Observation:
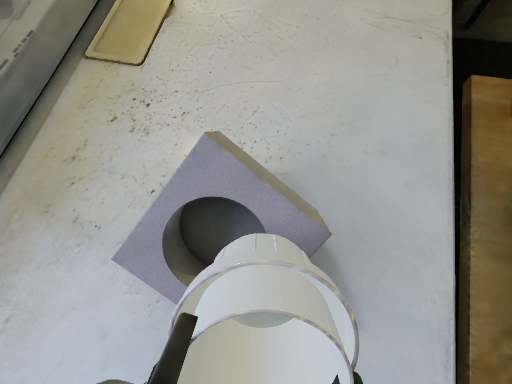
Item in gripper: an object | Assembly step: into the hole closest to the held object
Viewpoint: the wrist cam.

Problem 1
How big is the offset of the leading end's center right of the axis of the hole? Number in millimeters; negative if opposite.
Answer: 32
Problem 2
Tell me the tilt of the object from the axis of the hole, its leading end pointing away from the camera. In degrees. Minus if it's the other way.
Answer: 1.5
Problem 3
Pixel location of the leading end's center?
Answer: (261, 281)
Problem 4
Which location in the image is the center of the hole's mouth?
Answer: (215, 248)
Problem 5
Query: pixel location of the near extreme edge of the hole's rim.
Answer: (224, 197)
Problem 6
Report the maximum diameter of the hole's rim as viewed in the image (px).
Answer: 107 px
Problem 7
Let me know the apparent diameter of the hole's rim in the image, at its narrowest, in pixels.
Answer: 98 px
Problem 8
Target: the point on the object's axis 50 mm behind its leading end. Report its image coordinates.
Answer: (262, 353)
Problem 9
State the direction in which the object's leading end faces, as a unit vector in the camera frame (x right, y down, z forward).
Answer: [0.02, -0.21, 0.98]
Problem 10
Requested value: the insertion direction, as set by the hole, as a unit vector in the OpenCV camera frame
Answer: [0.03, -0.23, 0.97]
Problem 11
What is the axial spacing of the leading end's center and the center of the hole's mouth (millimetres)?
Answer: 34 mm
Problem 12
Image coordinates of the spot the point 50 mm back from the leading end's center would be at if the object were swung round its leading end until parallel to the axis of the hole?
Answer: (260, 355)
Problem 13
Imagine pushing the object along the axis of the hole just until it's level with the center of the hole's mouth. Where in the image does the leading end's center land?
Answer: (262, 253)
